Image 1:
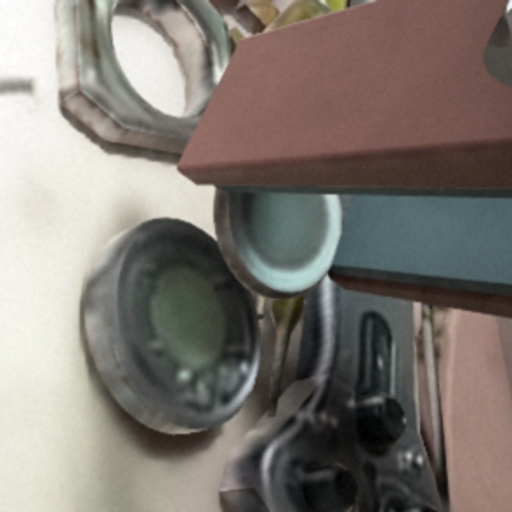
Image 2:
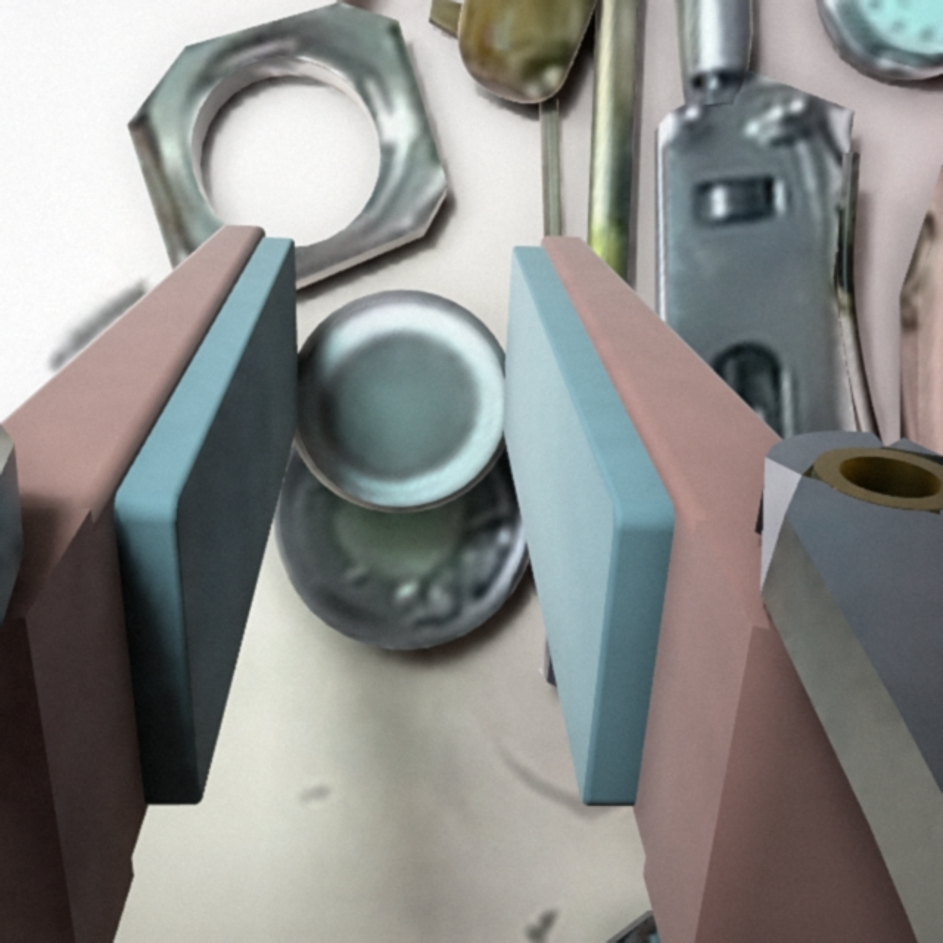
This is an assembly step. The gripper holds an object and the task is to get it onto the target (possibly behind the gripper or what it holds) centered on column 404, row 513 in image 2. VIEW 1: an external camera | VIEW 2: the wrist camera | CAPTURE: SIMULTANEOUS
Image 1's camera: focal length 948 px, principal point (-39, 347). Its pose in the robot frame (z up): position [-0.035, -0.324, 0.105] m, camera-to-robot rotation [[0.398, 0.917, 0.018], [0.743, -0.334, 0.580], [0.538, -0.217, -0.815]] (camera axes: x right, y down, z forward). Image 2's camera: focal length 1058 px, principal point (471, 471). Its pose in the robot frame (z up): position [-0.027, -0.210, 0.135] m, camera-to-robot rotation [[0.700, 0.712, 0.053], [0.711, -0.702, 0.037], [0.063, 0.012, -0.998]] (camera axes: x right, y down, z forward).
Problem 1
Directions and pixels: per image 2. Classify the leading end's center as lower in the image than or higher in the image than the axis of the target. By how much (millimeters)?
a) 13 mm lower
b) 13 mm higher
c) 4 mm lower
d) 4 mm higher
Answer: b
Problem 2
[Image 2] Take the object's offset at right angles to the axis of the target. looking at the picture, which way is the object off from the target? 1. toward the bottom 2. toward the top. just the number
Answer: 2
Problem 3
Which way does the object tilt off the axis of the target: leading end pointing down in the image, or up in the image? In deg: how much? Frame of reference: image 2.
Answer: Up, 13°
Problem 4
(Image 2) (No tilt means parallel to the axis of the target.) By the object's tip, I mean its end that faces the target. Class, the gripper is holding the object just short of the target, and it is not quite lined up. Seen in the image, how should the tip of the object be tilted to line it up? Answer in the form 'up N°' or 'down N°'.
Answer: down 13°
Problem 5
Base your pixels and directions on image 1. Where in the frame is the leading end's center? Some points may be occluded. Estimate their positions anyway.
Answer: (271, 218)
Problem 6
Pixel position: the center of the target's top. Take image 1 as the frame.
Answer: (192, 319)
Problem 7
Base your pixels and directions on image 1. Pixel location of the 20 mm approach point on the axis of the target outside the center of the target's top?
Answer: (302, 283)
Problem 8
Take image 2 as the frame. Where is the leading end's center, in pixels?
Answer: (401, 400)
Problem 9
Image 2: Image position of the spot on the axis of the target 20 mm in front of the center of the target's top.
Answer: (404, 523)
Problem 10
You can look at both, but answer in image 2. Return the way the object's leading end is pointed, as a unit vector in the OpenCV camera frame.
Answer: [-0.06, -0.24, 0.97]
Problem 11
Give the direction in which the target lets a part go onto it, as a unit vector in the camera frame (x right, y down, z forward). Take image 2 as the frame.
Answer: [-0.06, -0.01, 1.00]
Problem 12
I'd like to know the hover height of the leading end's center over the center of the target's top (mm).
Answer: 13 mm
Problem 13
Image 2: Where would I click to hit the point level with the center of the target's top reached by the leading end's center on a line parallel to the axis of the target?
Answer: (402, 406)
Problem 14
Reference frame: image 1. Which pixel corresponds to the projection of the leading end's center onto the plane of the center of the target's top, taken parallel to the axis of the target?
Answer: (202, 246)
